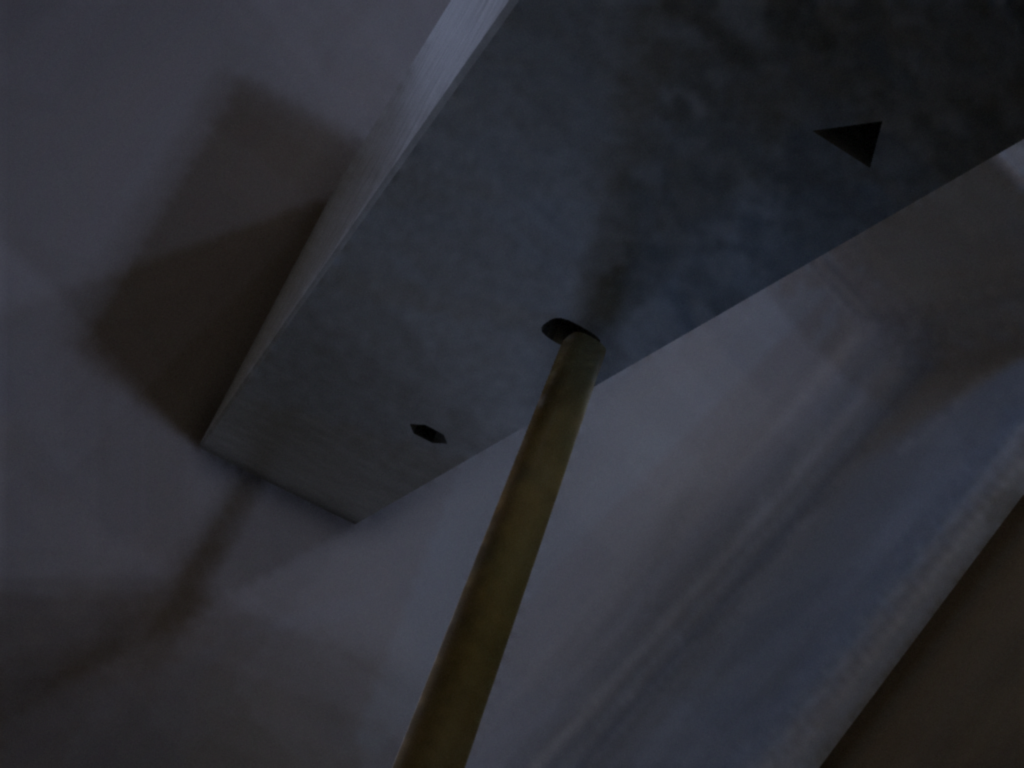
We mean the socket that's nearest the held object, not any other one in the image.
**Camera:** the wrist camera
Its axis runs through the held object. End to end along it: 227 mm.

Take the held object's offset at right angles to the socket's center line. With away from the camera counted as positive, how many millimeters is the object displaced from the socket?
-2 mm

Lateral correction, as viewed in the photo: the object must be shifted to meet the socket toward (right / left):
Left

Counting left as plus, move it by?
2 mm

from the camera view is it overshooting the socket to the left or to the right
to the right

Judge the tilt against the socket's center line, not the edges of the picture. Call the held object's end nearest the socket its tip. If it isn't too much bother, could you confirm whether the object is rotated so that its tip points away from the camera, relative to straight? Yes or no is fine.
Yes
